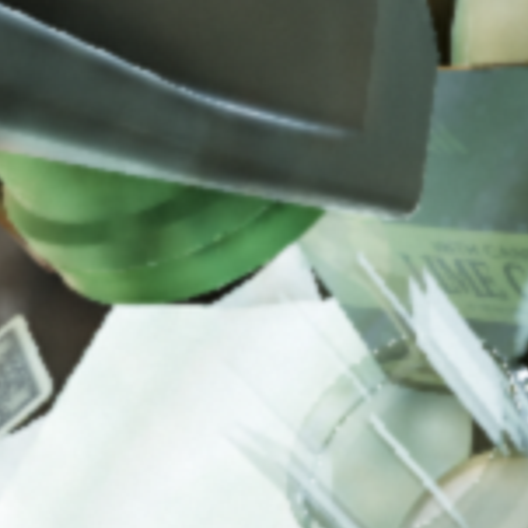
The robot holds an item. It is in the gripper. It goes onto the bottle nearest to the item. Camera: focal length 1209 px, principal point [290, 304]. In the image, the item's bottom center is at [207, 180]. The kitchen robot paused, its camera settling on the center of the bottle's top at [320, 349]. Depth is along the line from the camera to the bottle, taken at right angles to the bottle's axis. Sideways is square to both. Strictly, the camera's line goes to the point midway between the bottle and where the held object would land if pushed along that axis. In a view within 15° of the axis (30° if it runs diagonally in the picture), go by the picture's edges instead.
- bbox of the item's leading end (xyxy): [55, 69, 369, 309]
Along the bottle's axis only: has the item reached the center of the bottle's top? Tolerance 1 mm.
no
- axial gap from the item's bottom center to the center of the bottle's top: 17.8 mm
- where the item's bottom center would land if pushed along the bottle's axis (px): [331, 326]
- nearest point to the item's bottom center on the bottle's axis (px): [193, 204]
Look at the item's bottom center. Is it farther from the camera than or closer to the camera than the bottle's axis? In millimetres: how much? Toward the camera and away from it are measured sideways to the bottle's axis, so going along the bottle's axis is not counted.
farther, 1.3 mm
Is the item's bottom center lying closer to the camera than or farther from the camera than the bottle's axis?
farther
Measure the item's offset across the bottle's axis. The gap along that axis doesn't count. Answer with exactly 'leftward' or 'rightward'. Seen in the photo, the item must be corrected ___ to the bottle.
leftward
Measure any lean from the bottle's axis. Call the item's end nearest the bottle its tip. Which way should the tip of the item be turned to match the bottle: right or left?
Right
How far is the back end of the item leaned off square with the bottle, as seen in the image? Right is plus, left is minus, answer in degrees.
8°
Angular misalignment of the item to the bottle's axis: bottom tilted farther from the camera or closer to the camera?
farther
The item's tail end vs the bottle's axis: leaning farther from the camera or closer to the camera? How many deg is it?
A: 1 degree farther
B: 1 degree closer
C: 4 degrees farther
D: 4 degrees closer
D
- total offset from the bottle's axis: 2.3 mm
